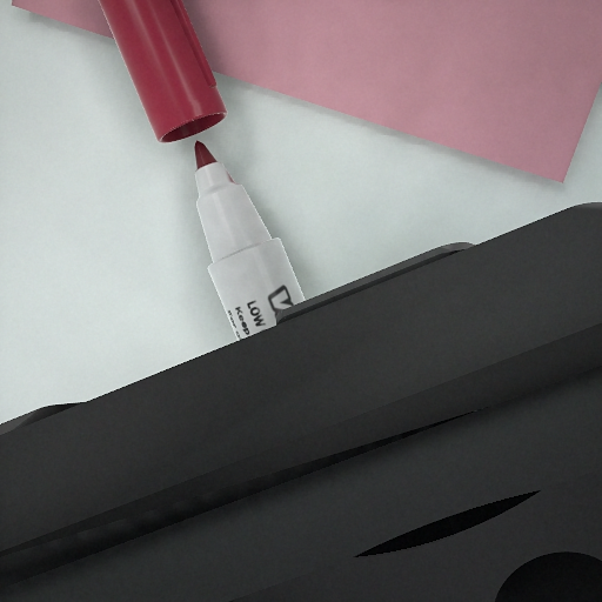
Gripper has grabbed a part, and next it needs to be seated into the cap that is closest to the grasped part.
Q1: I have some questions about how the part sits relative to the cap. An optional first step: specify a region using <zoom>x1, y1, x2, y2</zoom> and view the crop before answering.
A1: <zoom>110, 60, 320, 270</zoom>
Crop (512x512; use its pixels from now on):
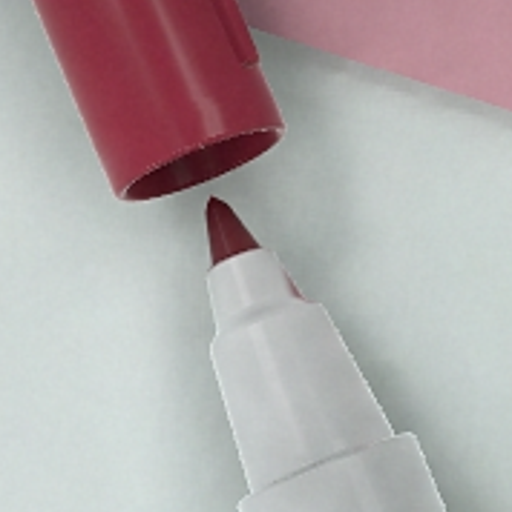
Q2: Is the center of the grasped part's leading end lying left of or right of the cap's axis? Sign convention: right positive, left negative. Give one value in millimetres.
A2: -0.3
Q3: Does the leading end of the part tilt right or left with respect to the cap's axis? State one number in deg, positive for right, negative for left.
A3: 1
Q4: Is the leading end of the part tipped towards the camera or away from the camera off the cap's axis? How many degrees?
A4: 6° away
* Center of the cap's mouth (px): (202, 165)
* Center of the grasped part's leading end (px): (211, 195)
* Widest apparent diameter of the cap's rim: 163 px
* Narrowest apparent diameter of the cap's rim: 32 px
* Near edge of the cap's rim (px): (196, 150)
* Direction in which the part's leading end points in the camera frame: [-0.38, -0.92, -0.05]
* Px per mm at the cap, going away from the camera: 2.3
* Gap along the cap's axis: 2.4 mm
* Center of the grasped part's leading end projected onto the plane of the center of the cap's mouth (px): (199, 167)
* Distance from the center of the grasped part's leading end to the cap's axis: 0.4 mm
